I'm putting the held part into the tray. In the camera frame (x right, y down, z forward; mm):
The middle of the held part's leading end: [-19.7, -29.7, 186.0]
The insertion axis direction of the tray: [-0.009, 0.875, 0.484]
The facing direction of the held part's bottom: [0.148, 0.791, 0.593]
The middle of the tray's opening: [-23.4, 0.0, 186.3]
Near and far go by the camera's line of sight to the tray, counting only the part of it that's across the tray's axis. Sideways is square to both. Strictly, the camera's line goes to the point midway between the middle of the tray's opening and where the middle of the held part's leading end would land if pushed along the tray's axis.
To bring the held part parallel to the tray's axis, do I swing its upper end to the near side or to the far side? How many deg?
far side, 6.8°
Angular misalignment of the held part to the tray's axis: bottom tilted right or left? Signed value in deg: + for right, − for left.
9.9
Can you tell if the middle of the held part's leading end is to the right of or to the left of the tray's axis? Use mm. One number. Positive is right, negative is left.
5
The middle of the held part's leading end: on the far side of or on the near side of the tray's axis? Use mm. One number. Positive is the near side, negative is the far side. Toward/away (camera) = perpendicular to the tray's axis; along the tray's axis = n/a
-14
